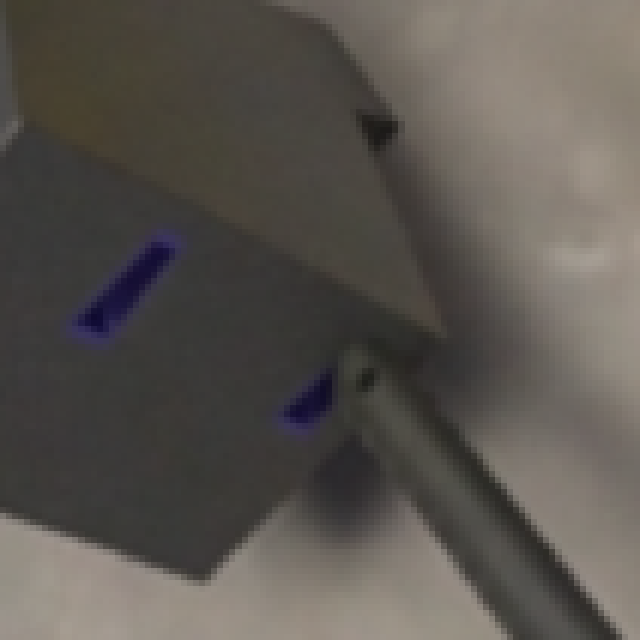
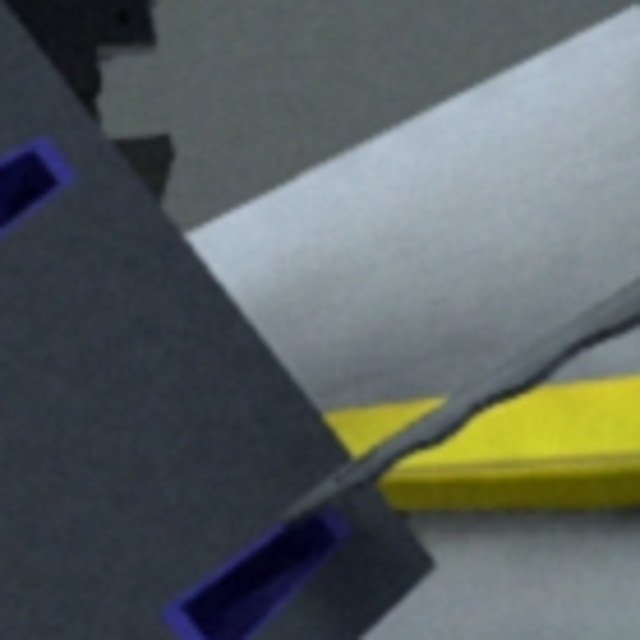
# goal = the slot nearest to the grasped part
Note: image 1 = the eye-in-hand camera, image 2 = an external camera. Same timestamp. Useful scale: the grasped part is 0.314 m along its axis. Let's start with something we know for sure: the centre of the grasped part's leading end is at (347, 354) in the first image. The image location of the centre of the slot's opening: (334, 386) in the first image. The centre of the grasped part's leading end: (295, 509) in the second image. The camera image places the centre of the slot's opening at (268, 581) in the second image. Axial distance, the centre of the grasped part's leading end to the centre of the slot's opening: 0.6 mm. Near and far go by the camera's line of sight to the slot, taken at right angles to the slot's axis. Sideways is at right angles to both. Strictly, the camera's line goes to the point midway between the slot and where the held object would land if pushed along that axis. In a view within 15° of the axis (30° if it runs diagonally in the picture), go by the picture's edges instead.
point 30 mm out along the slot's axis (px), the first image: (389, 545)
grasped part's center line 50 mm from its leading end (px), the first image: (525, 586)
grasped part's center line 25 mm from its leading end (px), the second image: (580, 333)
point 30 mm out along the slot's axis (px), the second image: (553, 405)
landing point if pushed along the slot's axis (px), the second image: (291, 512)
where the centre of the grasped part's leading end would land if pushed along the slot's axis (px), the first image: (346, 351)

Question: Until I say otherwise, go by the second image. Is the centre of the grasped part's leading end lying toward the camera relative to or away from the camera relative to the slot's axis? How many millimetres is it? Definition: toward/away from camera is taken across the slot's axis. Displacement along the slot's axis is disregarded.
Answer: away, 5 mm

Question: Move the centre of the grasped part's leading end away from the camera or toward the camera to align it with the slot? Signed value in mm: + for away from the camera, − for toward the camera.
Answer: -5

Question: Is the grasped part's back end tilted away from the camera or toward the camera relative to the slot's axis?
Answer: away

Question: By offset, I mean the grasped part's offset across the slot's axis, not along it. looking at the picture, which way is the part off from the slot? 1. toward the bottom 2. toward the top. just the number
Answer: 2
